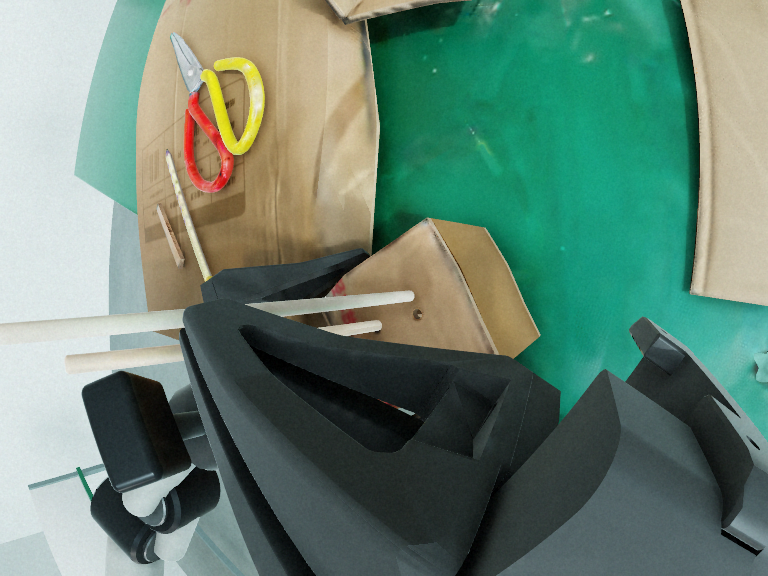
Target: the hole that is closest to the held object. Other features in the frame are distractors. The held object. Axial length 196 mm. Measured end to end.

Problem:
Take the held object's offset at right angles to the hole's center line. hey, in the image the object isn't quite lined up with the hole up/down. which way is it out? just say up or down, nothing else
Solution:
up
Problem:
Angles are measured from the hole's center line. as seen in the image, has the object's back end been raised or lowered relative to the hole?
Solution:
it's been raised.
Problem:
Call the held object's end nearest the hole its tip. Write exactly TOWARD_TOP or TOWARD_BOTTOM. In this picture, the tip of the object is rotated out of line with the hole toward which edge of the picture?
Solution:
TOWARD_BOTTOM
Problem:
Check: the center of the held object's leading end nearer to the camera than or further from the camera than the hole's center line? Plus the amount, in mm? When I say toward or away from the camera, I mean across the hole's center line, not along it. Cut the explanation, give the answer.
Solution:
Further, 1 mm
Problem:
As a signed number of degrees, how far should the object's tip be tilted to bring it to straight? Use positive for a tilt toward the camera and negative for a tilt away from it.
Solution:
-3°
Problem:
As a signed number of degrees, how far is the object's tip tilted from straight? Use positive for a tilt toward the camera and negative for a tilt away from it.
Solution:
+3°
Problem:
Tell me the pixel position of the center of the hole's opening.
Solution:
(417, 314)
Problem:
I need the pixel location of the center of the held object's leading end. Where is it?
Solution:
(410, 295)
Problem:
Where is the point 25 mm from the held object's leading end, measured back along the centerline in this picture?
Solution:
(375, 299)
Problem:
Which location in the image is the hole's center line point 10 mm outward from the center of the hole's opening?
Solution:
(406, 317)
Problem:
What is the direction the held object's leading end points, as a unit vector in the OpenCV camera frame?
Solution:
[0.60, -0.04, 0.80]
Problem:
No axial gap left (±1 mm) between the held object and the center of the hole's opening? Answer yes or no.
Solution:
Yes
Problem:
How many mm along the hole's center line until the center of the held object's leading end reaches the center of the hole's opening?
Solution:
1 mm
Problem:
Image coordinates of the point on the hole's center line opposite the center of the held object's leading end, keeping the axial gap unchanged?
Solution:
(416, 314)
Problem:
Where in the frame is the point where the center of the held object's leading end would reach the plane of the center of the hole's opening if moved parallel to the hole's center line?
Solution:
(411, 295)
